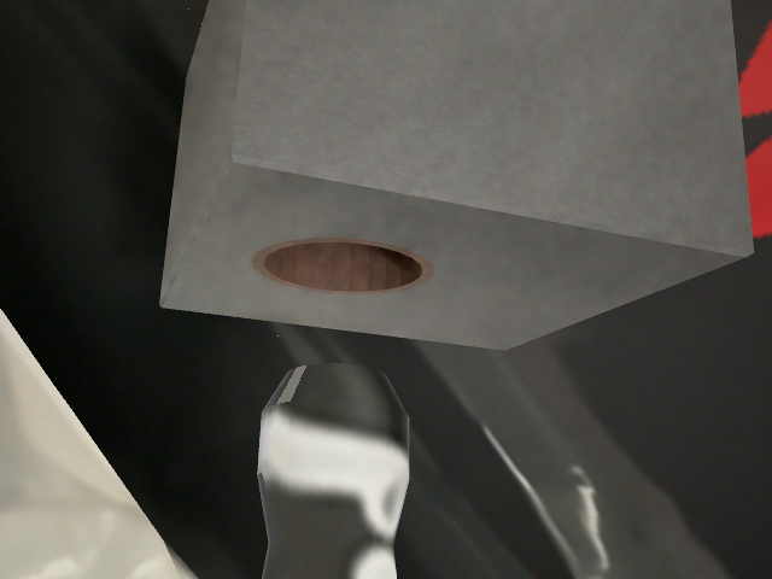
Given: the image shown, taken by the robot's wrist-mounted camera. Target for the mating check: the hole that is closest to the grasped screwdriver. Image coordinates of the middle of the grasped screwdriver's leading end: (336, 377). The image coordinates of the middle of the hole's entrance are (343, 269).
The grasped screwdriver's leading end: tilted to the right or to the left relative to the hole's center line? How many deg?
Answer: 1° left

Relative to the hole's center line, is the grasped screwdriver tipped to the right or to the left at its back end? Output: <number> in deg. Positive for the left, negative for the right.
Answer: -1

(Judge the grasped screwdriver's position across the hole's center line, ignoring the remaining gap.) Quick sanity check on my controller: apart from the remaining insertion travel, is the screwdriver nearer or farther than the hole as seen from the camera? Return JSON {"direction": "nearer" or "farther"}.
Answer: {"direction": "farther"}

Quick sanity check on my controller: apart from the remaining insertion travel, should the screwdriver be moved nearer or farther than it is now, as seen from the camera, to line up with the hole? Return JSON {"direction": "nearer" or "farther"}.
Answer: {"direction": "nearer"}

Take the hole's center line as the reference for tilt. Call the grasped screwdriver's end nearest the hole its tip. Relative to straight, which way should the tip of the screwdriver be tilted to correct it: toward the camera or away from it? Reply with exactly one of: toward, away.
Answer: toward

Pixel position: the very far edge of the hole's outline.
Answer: (342, 291)

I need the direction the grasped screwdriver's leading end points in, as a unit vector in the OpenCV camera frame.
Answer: [0.01, -0.93, 0.37]

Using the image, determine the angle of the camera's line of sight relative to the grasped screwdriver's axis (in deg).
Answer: 74

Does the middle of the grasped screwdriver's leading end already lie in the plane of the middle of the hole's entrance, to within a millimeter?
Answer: No

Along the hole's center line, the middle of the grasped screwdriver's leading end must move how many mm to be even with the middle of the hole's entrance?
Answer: 15.1 mm

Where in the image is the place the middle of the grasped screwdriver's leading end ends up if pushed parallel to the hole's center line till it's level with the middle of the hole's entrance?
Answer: (342, 273)

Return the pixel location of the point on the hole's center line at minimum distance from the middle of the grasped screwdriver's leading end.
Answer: (337, 374)
